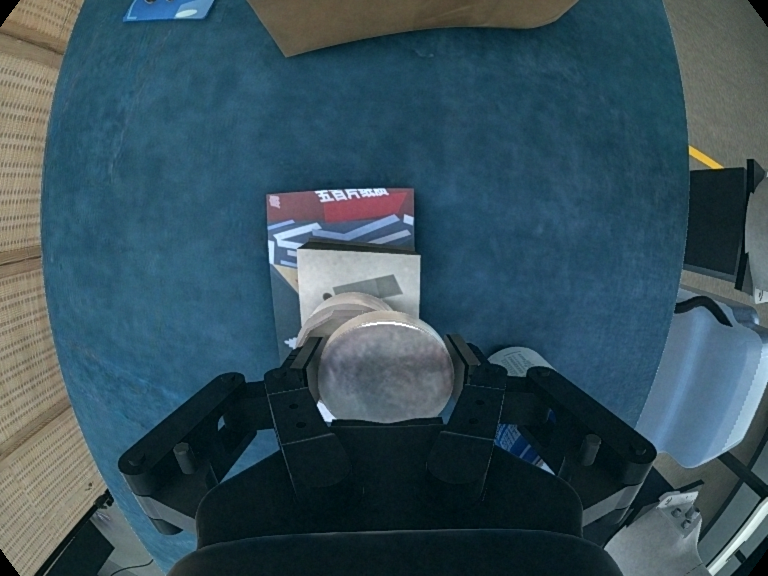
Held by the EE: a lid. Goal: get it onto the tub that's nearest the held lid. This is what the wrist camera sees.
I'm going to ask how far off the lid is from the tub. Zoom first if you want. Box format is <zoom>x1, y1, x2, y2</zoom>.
<zoom>200, 210, 540, 550</zoom>
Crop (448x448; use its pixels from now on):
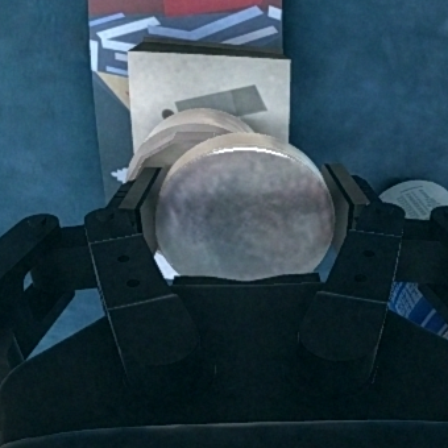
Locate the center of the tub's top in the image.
x=194, y=207
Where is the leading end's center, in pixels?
x=243, y=211
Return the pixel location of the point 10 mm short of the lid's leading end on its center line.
x=244, y=226
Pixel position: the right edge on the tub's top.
x=267, y=216
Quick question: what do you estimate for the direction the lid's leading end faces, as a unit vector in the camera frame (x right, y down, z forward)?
[-0.01, -0.26, 0.97]
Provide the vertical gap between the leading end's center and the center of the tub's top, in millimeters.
5 mm
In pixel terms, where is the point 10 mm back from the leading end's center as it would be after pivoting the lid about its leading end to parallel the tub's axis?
x=243, y=225
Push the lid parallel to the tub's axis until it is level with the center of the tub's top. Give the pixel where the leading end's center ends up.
x=243, y=205
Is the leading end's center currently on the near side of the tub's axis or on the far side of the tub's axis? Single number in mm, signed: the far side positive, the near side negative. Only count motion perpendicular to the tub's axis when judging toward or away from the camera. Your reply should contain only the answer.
-3
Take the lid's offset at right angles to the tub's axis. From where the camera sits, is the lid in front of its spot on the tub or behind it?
in front
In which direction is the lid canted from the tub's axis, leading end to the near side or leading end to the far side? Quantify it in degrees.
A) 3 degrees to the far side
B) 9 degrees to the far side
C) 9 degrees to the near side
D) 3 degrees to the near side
D
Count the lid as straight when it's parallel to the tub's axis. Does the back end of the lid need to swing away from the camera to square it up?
No
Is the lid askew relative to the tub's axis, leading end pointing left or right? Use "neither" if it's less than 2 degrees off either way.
neither
